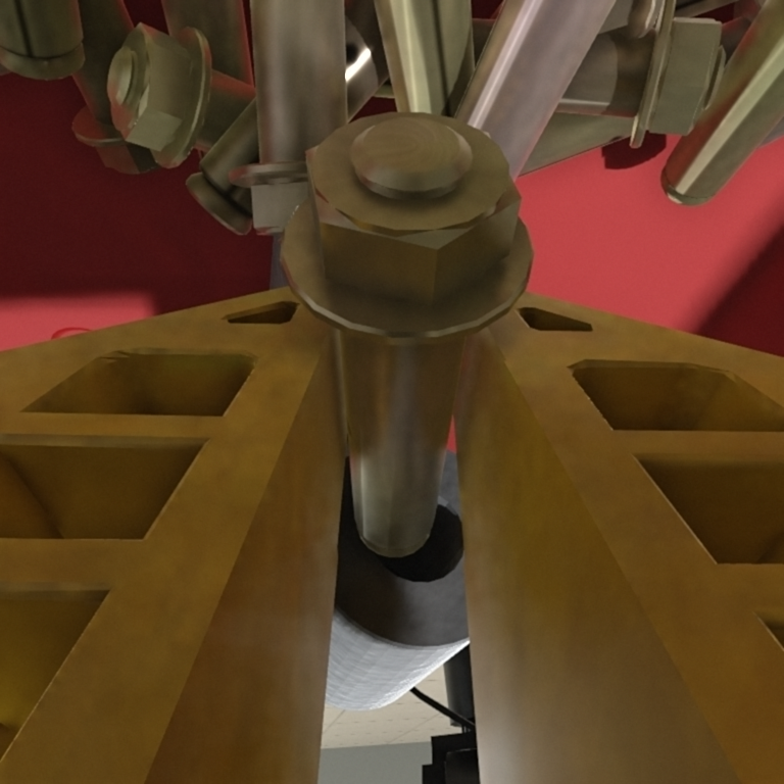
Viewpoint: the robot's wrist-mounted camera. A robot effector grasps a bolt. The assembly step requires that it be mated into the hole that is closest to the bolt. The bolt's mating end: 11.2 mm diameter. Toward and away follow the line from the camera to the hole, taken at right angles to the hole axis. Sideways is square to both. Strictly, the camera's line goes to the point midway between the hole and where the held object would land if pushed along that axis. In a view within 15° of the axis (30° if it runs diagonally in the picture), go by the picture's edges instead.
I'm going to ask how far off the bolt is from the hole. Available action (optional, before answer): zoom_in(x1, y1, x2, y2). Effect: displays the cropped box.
zoom_in(210, 360, 580, 730)
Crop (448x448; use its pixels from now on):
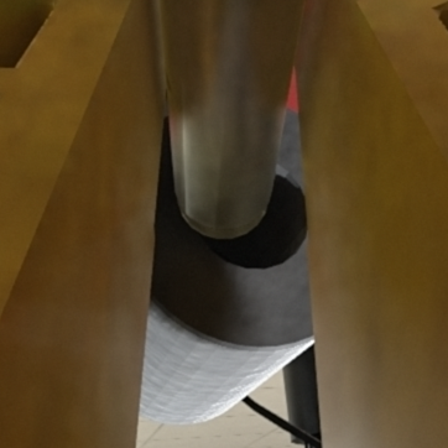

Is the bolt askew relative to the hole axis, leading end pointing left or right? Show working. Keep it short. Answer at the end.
Leading end at [222, 196]
30 mm back along its center line: [229, 55]
If it were straight, that would be at [297, 58]
The difference has a component of 59.2 px left
At about 11.47 px/mm, that's 59.2 / 11.47 = 5.2 mm
Its back end leans asin(5.2 / 30) = 10° that way, so its leading end points right
Answer: right

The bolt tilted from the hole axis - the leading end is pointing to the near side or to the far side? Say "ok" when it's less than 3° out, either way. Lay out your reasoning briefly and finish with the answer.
Leading end at [222, 196]
30 mm back along its center line: [229, 55]
If it were straight, that would be at [297, 58]
The difference has a component of 27.0 px to the near side
At about 9.13 px/mm, that's 27.0 / 9.13 = 3.0 mm
Its back end leans asin(3.0 / 30) = 6° that way, so its leading end points to the far side
Answer: far side

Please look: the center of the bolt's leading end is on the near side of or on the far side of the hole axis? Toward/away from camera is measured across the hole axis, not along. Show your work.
Leading end at [222, 196], hole at [251, 209]
Gap along the axis ≈ 3.4 mm
Pushed straight in, it lands at [216, 207]
Its miss has a component of 17.1 px to the near side
Scale that way ≈ 7.35 px/mm
Offset = 17.1 / 7.35 = 2.3 mm
Answer: near side

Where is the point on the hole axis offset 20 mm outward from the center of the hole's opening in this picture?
[299, 133]
